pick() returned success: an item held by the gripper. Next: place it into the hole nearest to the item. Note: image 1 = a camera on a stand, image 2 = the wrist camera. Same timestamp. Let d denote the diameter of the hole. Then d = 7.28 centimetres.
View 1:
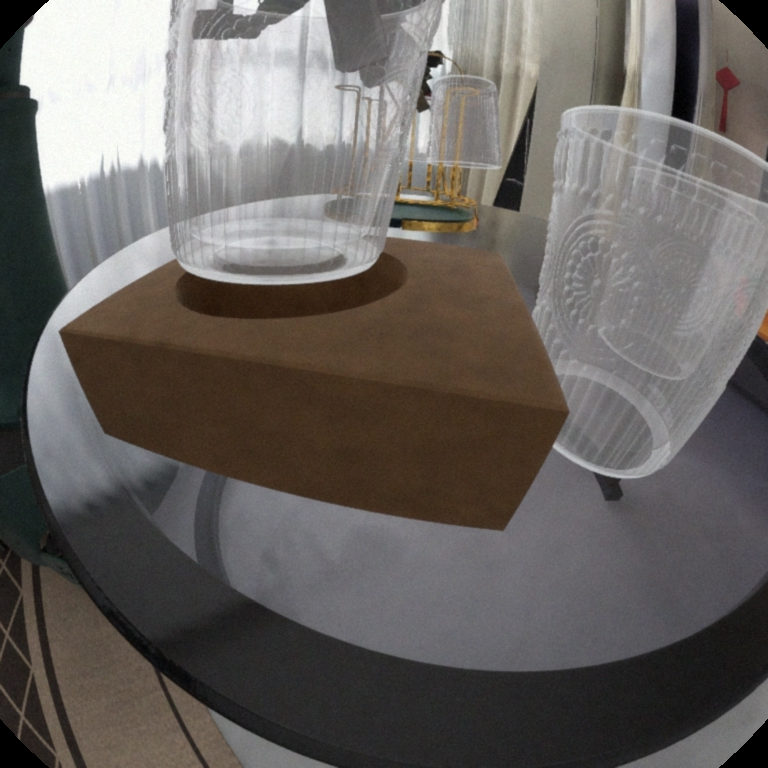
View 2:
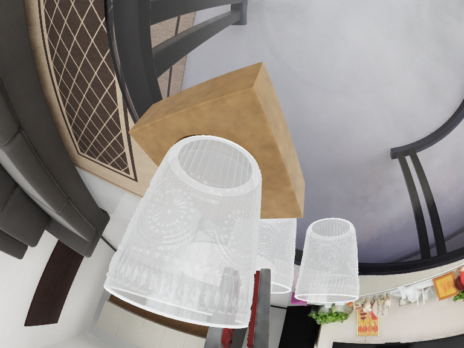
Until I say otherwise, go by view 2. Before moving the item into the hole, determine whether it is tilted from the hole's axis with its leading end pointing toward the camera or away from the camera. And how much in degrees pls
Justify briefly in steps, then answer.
Leading end at (214, 167)
50 mm back along its center line: (195, 233)
If it were straight, that would be at (189, 230)
The difference has a component of 0.6 px away from the camera
At about 0.54 px/mm, that's 0.6 / 0.54 = 1.1 mm
Its back end leans asin(1.1 / 50) = 1° that way, so its leading end points toward the camera
=> Toward, 1 degree
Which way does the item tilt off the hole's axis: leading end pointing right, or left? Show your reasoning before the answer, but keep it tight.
Leading end at (214, 167)
50 mm back along its center line: (195, 233)
If it were straight, that would be at (189, 230)
The difference has a component of 7.0 px right
At about 1.71 px/mm, that's 7.0 / 1.71 = 4.1 mm
Its back end leans asin(4.1 / 50) = 5° that way, so its leading end points left
=> Left
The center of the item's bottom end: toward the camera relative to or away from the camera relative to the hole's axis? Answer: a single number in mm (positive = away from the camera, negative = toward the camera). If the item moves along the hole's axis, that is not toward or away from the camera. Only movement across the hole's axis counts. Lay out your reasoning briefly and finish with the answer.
View 2: leading end at (214, 167), hole at (213, 172)
View 1: leading end at (277, 255), hole at (290, 267)
Let g be the gap along the axis, d the offset away from view 2's camera, and s the offset to the right in view 2
s ≈ -0.9 mm
In view 2 it looks -3.5 mm out along the axis: 0.81 g + 0.59 d = -3.5
In view 1 it looks 4.4 mm out along the axis: 0.95 g - 0.28 d + 0.11 s = 4.4
Solving: g = 2.1 mm, d = -8.9 mm
=> -8.9
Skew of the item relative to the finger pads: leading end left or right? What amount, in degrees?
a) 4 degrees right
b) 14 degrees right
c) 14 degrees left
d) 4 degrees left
a
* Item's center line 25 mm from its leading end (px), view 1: (281, 179)
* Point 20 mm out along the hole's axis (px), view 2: (204, 193)
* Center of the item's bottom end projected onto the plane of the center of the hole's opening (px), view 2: (215, 164)
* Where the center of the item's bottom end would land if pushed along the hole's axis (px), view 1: (277, 261)
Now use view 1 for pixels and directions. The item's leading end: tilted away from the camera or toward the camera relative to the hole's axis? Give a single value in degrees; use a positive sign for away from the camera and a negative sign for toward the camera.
-1
